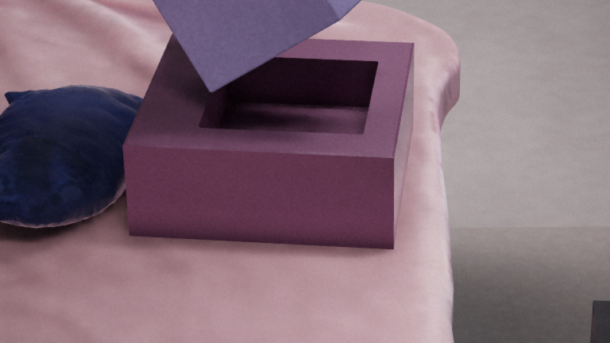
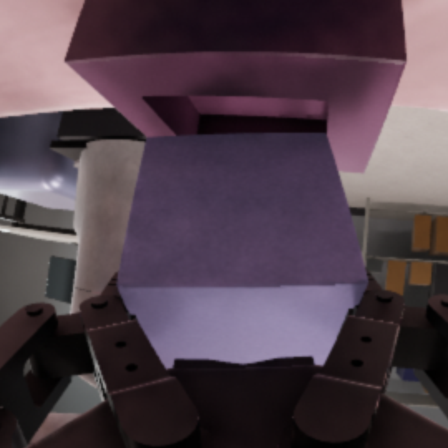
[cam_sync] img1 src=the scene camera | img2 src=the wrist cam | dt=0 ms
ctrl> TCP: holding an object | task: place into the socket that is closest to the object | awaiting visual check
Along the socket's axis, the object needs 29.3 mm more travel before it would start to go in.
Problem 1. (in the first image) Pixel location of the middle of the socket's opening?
(291, 93)
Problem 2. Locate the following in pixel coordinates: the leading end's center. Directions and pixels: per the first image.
(299, 35)
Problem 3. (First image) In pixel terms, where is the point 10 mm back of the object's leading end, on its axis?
(288, 16)
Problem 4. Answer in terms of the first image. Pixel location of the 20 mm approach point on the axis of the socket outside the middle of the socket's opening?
(290, 53)
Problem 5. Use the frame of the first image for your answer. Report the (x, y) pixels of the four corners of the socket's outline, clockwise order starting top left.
(224, 55), (378, 61), (363, 135), (197, 127)
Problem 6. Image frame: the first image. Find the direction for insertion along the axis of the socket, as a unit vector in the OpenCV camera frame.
[0.02, 0.87, 0.49]
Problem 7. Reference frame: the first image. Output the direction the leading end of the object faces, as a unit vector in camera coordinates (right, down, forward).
[0.52, 0.84, 0.14]
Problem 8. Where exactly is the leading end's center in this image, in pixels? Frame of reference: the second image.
(238, 197)
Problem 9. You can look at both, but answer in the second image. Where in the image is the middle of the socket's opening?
(245, 132)
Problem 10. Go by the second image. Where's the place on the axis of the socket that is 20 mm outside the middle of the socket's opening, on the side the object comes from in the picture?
(240, 174)
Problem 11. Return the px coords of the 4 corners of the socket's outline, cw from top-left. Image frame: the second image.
(140, 96), (328, 100), (325, 162), (192, 153)
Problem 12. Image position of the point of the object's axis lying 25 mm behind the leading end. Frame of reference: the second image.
(239, 240)
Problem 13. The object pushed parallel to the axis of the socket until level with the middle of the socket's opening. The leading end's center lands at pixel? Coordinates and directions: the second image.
(245, 136)
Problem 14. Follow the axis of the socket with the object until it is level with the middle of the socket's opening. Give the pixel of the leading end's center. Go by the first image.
(301, 94)
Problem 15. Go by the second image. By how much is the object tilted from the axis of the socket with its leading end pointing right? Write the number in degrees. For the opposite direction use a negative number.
-6.1
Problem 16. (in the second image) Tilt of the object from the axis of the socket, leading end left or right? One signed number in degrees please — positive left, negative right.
6.1
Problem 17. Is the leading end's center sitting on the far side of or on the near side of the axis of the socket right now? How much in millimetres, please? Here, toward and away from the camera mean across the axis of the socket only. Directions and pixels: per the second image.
far side, 5 mm
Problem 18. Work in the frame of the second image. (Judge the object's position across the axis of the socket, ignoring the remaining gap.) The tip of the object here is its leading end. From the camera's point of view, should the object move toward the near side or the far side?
Toward the near side.
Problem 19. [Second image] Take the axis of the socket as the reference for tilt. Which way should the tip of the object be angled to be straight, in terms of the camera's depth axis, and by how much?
Toward the camera, 35.1°
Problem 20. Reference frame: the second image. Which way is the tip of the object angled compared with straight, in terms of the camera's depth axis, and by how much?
Away from the camera, 35.1°
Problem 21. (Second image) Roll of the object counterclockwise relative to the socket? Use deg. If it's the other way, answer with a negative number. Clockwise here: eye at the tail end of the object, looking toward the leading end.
-7.8
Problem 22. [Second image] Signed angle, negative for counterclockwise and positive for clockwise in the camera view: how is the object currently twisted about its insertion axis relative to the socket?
7.8°
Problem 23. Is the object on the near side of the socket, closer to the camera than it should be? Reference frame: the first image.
Yes
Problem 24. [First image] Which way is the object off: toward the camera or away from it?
Toward the camera, 1 mm.
